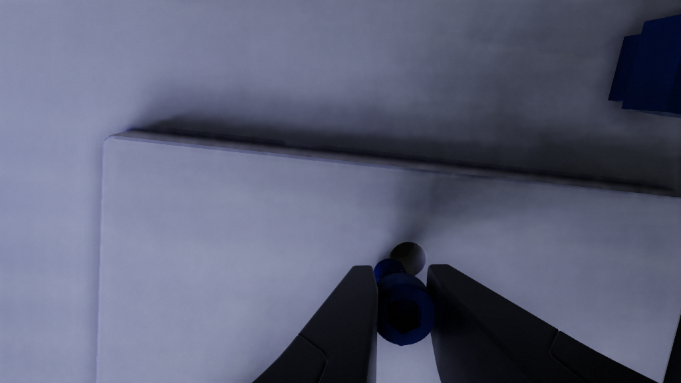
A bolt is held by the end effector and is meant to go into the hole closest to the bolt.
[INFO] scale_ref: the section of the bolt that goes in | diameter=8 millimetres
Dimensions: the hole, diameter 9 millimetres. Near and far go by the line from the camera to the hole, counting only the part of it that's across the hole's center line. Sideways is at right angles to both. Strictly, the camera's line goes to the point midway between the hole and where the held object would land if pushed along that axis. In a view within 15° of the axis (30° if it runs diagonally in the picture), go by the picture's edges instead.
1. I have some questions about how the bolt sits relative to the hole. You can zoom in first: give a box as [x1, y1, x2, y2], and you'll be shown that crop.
[310, 210, 430, 330]
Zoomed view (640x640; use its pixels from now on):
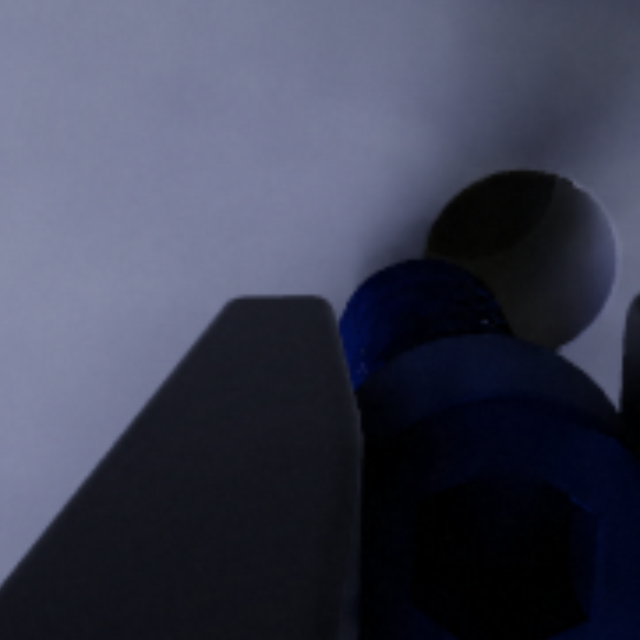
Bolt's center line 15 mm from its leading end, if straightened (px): [474, 468]
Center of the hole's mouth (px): [520, 265]

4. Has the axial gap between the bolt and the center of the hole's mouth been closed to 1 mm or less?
Yes
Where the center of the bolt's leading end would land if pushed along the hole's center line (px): [417, 335]
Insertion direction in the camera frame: [-0.06, -0.20, 0.98]
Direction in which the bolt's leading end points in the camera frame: [-0.01, -0.12, 0.99]
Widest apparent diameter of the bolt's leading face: 174 px
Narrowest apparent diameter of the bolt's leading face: 167 px

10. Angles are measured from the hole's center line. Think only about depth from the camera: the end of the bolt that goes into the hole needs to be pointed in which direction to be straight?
Toward the camera

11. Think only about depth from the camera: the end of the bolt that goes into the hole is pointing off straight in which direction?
Away from the camera

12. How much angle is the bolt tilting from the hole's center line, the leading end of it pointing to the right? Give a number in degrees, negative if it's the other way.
0.4
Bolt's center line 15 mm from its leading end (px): [458, 442]
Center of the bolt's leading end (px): [419, 339]
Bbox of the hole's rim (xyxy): [425, 172, 614, 356]
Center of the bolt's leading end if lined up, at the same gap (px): [522, 269]

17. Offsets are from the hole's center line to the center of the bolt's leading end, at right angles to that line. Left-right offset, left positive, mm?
5.8 mm

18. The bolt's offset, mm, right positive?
-5.8 mm

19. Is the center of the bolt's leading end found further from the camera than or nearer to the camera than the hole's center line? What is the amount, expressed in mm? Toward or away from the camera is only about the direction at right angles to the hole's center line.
0.9 mm further

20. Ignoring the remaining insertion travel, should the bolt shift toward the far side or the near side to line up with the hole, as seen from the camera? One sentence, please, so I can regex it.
It should shift toward the near side.
